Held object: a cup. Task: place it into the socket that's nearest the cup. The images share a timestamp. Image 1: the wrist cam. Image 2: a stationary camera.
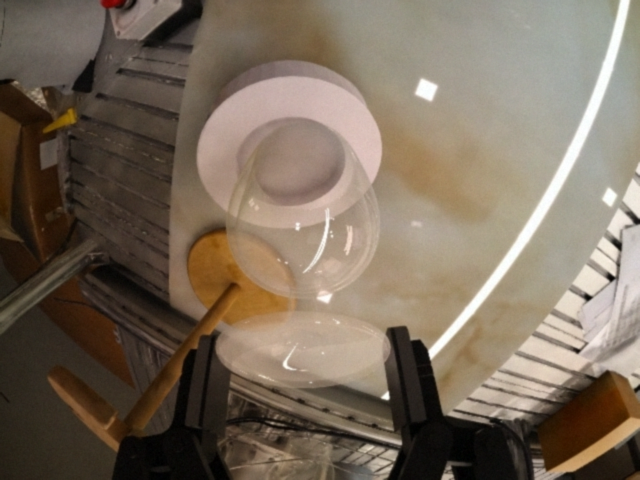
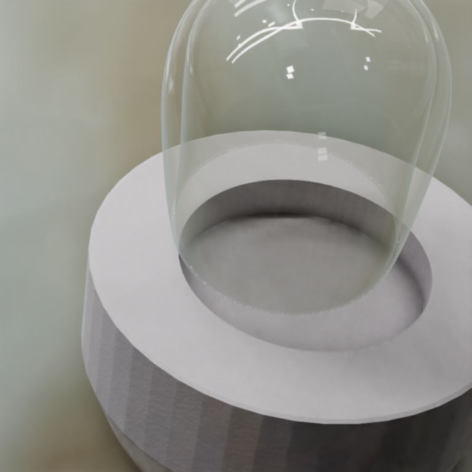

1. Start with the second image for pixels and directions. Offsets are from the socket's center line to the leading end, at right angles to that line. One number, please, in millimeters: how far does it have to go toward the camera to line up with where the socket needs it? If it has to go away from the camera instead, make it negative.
+4.1 mm
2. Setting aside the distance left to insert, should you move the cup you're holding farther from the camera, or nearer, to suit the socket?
Nearer
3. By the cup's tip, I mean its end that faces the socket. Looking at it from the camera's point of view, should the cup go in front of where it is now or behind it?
front
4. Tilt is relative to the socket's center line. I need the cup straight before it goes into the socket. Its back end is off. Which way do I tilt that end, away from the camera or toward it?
Away from the camera.
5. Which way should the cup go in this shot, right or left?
It should go right.
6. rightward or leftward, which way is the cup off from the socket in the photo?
leftward
